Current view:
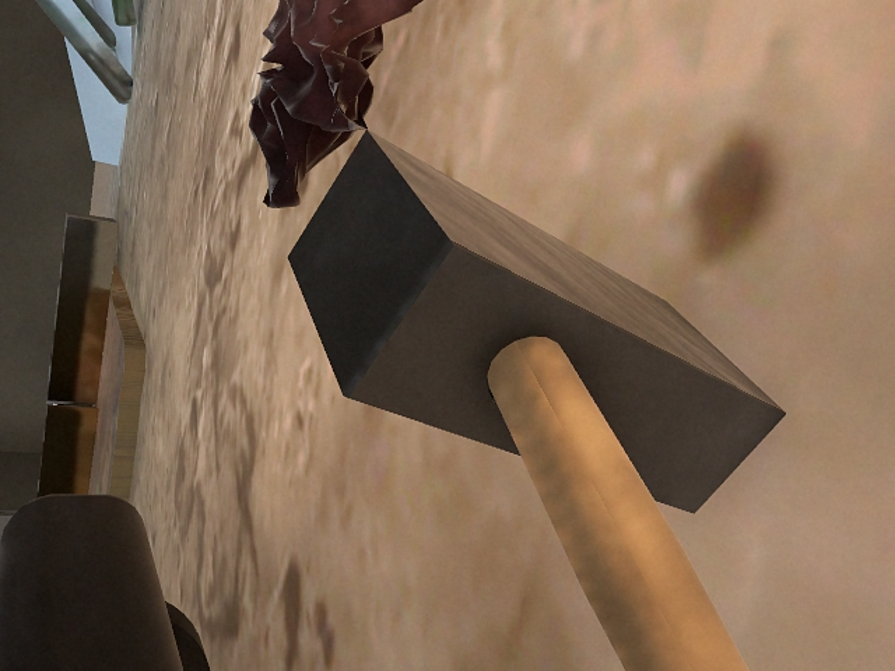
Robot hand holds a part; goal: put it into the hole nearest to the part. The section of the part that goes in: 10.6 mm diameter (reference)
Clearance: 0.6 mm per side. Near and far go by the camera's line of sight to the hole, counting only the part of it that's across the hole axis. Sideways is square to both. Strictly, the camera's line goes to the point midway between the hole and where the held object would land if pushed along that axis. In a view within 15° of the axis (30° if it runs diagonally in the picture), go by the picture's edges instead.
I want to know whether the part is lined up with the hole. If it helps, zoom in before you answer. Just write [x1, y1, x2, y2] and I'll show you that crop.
[320, 220, 730, 630]
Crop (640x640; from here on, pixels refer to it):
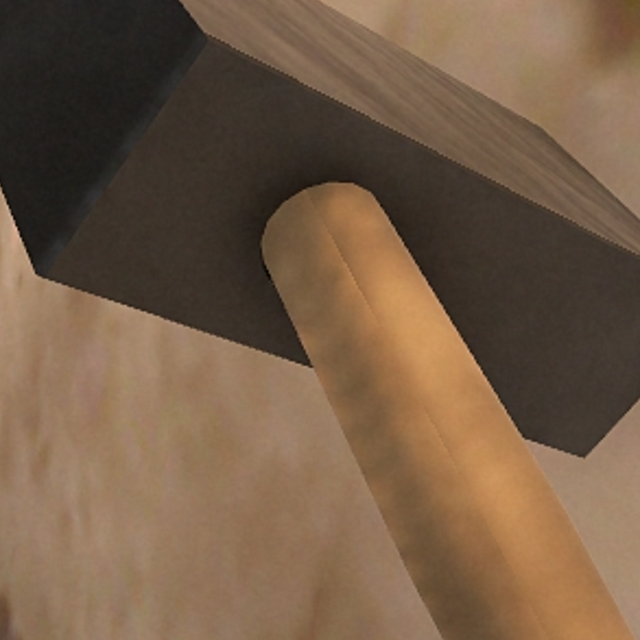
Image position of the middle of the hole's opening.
(323, 241)
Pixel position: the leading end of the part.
(322, 234)
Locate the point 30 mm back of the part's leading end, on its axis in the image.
(472, 514)
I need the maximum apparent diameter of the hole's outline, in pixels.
137 px
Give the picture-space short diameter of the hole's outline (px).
95 px
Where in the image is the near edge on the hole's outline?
(294, 201)
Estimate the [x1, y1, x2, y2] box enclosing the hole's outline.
[261, 185, 384, 295]
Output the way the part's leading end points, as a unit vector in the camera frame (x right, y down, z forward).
[-0.25, -0.58, 0.78]
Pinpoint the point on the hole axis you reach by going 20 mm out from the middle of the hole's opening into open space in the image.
(435, 397)
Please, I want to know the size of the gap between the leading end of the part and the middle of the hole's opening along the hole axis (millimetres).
2 mm
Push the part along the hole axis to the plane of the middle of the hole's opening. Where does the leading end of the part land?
(310, 217)
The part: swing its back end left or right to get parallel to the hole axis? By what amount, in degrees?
Right, 5 degrees
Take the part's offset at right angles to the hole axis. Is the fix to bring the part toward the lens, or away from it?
Away from the lens, 3 mm.
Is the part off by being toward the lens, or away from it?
Toward the lens, 3 mm.
